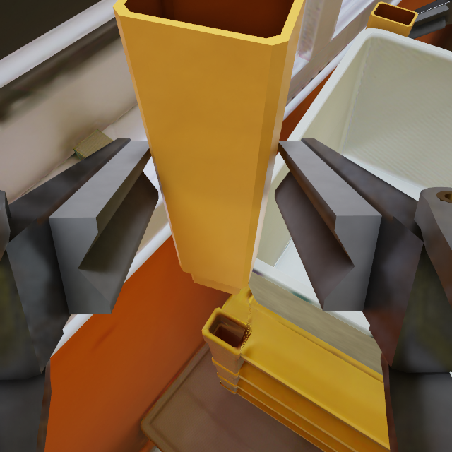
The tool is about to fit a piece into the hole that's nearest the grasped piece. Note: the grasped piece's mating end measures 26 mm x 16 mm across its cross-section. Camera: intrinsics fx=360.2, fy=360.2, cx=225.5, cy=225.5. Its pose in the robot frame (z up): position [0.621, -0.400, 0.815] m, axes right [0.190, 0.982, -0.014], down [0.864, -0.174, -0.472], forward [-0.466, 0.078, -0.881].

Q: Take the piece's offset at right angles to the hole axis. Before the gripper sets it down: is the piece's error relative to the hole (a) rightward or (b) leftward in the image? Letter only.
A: b

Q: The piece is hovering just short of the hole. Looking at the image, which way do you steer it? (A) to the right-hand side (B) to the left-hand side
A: A

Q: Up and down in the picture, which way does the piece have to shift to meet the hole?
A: Down

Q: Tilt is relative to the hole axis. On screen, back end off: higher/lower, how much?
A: Higher, 1.5°

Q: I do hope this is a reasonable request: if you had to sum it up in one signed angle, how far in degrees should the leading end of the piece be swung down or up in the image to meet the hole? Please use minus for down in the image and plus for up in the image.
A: +1.5°

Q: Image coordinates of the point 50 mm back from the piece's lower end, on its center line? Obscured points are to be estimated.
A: [218, 229]

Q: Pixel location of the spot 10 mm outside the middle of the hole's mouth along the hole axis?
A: [226, 327]

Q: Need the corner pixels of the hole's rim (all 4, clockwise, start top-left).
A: [218, 313], [246, 330], [235, 348], [207, 331]

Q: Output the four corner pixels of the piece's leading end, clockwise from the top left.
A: [201, 255], [247, 268], [238, 296], [191, 281]

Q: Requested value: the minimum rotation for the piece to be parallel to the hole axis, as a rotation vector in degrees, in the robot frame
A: [1, 1, 0]

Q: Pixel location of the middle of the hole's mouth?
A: [226, 330]

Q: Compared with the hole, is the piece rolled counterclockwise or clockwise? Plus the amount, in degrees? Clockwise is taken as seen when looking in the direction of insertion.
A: Counterclockwise, 13.7 degrees

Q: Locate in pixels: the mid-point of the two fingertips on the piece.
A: [216, 169]

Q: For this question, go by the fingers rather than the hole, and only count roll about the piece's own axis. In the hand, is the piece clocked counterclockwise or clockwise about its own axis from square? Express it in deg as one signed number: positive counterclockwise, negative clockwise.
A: -18.6

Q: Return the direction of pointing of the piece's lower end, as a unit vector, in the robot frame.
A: [0.02, -0.03, -1.00]

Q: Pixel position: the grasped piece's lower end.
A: [219, 275]

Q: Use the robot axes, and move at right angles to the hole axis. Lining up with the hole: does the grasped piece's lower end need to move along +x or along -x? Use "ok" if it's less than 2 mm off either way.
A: +x

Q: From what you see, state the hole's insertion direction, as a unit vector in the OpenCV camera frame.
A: [0.01, 0.47, 0.88]

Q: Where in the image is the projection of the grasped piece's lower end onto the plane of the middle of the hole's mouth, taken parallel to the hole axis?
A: [223, 326]

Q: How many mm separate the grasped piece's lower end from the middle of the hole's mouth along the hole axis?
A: Hard to tell when looking along the axis: probably 98 to 130 mm. A side view would settle it.

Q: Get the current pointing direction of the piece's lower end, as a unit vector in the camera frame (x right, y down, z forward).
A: [-0.01, 0.50, 0.87]

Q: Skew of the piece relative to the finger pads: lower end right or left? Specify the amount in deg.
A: Right, 0.7 degrees

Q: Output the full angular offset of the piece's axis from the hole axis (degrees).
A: 1.9 degrees
